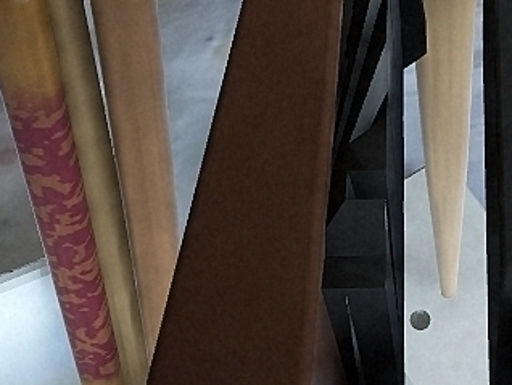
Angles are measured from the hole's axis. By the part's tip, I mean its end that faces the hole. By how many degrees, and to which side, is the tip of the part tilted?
6° to the right

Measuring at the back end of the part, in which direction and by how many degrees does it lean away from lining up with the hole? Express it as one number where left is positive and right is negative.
+6°

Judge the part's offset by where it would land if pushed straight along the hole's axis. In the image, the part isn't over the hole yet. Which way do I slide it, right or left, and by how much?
Left, 7.7 mm

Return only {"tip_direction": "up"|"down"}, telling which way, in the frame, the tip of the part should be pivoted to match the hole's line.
{"tip_direction": "down"}

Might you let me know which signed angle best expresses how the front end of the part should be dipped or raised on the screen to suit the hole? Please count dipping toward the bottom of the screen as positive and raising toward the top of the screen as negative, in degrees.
+6°

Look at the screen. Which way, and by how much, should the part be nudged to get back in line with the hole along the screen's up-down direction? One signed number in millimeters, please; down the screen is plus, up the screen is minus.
+6.7 mm
